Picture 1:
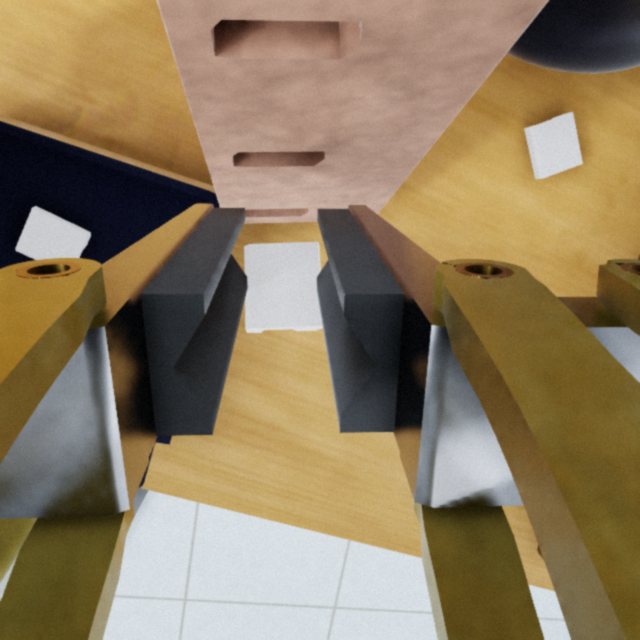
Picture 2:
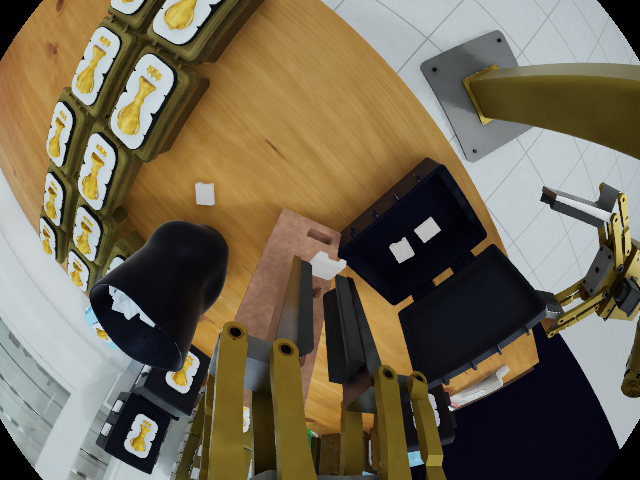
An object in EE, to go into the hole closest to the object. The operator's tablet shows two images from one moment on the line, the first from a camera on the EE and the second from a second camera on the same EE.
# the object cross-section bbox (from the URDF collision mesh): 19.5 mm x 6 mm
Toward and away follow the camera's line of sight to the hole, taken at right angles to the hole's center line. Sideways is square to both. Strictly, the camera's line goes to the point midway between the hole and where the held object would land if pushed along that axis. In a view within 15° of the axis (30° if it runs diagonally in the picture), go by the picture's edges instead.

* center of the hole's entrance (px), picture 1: (279, 159)
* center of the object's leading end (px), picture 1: (282, 246)
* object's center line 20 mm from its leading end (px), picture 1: (284, 321)
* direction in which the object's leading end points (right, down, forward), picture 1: [-0.04, -0.98, 0.21]
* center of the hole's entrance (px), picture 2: (305, 287)
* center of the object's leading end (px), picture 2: (318, 272)
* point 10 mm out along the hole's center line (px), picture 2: (310, 281)
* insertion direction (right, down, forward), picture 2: [-0.38, 0.58, 0.72]
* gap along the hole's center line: 23.3 mm
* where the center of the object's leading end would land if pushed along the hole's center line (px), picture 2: (306, 287)
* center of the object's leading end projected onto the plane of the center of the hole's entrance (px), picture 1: (278, 159)
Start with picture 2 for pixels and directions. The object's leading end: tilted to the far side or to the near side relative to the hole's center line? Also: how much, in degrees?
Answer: far side, 8°
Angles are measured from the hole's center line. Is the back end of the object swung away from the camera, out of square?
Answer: No
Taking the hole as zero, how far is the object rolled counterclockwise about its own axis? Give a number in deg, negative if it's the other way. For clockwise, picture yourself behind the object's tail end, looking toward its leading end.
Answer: 4
